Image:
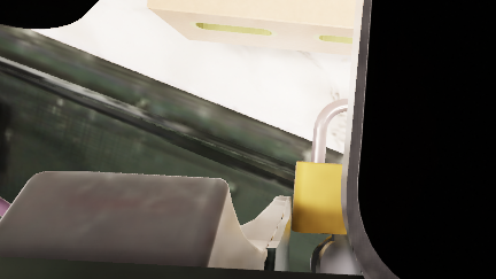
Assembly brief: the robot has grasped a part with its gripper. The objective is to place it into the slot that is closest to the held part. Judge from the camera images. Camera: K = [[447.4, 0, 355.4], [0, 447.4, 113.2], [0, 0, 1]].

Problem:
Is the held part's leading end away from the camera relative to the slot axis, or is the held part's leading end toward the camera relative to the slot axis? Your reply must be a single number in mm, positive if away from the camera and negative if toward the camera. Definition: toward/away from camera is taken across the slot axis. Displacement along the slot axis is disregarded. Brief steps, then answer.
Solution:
Leading end at (350, 98), slot at (355, 41)
Gap along the axis ≈ 24.6 mm
Pushed straight in, it lands at (356, 33)
Its miss has a component of 7.8 px toward the camera
Scale that way ≈ 0.69 px/mm
Offset = 7.8 / 0.69 = 11.3 mm
So: -11.3
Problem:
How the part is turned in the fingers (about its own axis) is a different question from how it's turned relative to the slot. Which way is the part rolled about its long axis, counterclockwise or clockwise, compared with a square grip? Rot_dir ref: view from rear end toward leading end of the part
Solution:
clockwise
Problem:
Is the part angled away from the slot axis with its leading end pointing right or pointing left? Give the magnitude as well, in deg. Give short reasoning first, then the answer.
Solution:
Leading end at (350, 98)
50 mm back along its center line: (340, 236)
If it were straight, that would be at (337, 236)
The difference has a component of 2.7 px right
At about 2.79 px/mm, that's 2.7 / 2.79 = 1.0 mm
Its rear end leans asin(1.0 / 50) = 1° that way, so its leading end points left
So: left, 1°
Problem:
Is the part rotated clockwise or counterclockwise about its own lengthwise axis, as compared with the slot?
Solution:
clockwise
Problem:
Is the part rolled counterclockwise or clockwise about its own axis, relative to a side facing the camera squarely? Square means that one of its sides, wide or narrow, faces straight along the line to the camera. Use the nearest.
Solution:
clockwise
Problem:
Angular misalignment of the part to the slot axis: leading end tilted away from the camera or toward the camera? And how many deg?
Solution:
away, 1°
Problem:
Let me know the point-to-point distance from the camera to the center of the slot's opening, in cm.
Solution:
18.2 cm
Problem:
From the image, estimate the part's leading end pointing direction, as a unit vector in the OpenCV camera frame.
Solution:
[0.07, -0.99, 0.11]
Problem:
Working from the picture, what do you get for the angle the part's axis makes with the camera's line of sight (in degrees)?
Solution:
82°
